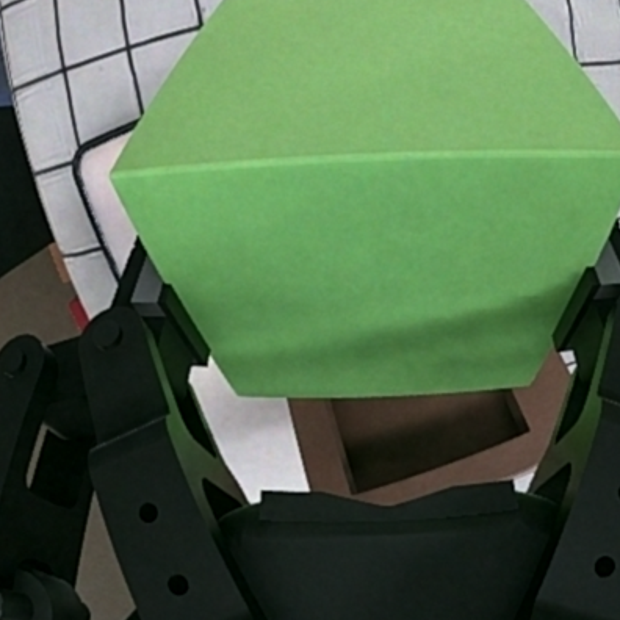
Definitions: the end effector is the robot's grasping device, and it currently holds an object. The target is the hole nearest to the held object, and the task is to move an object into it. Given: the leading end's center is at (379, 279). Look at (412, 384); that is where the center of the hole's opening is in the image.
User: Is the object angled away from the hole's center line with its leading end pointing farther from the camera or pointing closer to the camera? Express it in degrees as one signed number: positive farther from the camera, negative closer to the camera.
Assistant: -4
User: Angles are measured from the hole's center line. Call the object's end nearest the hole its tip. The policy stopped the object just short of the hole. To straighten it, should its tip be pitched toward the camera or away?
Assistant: Its tip should be pitched away from the camera.
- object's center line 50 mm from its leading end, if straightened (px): (345, 144)
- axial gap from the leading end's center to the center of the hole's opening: 79.5 mm
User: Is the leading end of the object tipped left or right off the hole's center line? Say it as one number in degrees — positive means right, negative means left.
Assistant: -7
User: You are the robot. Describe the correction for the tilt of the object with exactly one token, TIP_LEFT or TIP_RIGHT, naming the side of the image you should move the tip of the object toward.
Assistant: TIP_RIGHT
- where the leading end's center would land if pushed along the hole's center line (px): (404, 377)
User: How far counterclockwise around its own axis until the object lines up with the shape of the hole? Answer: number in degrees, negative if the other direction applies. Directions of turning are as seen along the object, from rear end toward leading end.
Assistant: 15
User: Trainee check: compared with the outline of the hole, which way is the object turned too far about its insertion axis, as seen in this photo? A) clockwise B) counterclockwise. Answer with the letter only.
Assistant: A
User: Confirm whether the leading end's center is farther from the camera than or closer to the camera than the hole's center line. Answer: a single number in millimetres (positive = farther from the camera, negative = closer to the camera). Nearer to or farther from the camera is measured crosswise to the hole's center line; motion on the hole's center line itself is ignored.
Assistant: 3.9
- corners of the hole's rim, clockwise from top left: (307, 337), (462, 285), (531, 431), (351, 496)
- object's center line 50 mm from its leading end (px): (372, 128)
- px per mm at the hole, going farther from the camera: 2.2
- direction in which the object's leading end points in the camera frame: [0.01, 0.68, 0.74]
